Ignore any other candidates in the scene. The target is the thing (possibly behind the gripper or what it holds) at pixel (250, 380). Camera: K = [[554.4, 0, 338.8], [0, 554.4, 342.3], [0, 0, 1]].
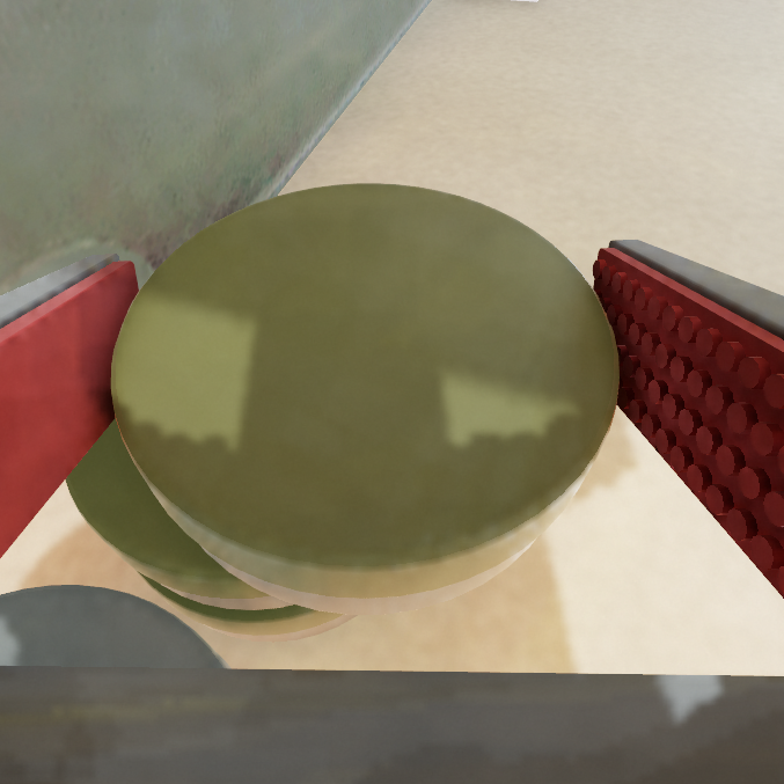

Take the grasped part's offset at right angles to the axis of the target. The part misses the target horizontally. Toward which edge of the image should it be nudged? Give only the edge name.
left

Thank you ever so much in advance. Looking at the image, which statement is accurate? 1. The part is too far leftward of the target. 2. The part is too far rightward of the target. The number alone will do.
2

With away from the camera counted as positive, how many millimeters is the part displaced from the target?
-12.7 mm
